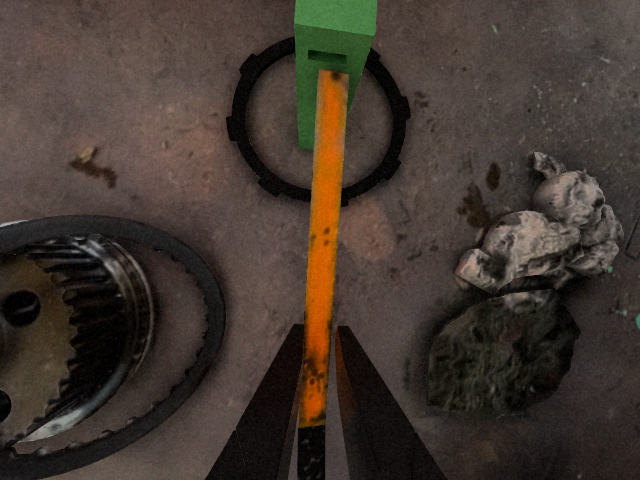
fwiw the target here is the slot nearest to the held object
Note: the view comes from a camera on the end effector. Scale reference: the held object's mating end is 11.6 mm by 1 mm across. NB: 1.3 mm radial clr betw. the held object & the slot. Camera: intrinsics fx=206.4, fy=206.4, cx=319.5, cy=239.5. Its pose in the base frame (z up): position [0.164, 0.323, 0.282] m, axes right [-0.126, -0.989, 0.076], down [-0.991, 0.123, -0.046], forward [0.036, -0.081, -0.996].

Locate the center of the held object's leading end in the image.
(334, 71)
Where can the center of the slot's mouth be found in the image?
(327, 57)
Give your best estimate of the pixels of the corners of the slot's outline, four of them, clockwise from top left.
(307, 49), (348, 55), (346, 64), (307, 59)
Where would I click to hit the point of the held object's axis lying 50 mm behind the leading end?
(326, 211)
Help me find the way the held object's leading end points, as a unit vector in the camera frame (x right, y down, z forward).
[0.05, -1.00, -0.06]
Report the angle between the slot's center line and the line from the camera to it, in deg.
46°
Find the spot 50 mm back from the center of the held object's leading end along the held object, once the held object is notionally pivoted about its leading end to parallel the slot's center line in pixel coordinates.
(325, 208)
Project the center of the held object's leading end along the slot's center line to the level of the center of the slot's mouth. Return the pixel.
(334, 64)
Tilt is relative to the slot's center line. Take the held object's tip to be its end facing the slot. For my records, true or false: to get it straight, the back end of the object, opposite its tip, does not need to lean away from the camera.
True
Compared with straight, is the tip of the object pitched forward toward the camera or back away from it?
The tip is pitched forward toward the camera.
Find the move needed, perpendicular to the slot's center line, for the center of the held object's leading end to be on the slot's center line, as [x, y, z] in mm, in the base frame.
[0.5, 2.7, 2.3]
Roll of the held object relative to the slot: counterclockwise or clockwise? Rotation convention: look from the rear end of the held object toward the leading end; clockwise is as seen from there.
Clockwise
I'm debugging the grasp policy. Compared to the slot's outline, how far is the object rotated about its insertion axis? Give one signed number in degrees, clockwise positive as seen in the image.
7°
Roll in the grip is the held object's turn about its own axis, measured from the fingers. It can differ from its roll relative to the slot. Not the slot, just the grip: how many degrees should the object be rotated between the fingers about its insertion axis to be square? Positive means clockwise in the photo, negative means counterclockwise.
-9°
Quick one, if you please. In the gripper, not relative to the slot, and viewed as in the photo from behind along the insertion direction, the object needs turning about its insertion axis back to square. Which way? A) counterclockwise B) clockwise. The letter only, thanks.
A
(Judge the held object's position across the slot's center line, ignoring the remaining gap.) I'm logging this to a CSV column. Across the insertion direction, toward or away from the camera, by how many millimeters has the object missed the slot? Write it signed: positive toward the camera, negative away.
-3
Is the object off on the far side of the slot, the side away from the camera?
Yes
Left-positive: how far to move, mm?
3 mm
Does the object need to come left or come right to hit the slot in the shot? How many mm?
Left, 3 mm
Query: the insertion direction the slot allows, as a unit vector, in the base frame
[0.98, -0.19, 0.00]
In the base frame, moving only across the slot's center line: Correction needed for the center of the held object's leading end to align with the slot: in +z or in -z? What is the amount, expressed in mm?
+z, 2 mm
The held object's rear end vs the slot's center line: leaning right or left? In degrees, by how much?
Right, 1°
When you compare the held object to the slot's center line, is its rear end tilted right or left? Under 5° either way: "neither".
neither
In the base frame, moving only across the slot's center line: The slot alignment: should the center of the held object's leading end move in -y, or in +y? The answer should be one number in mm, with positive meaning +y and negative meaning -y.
3
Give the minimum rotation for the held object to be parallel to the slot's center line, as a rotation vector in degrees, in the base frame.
[1, 6, -1]
